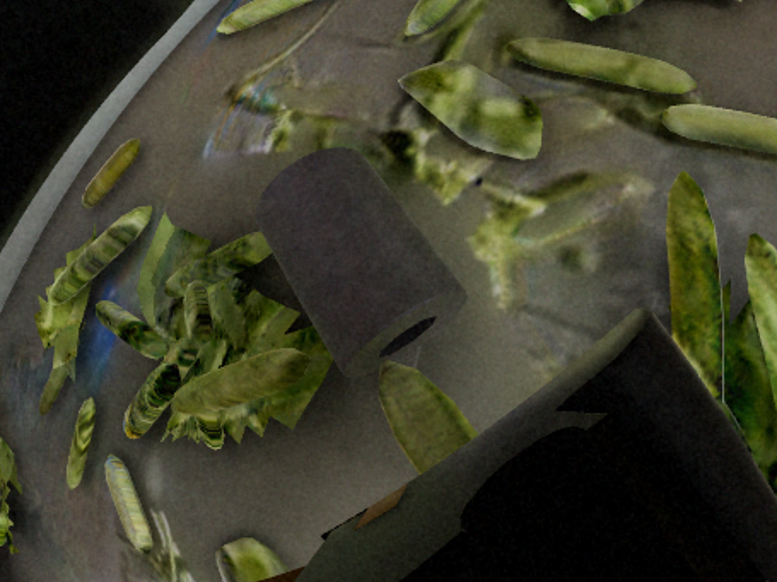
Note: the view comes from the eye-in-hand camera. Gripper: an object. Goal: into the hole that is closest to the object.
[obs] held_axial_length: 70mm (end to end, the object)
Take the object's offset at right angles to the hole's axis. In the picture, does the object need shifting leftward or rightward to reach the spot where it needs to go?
It needs shifting rightward.
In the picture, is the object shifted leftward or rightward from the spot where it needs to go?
It's shifted leftward.
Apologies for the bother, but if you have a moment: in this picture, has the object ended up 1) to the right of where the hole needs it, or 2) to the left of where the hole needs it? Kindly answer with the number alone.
2
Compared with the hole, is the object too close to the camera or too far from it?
Too close
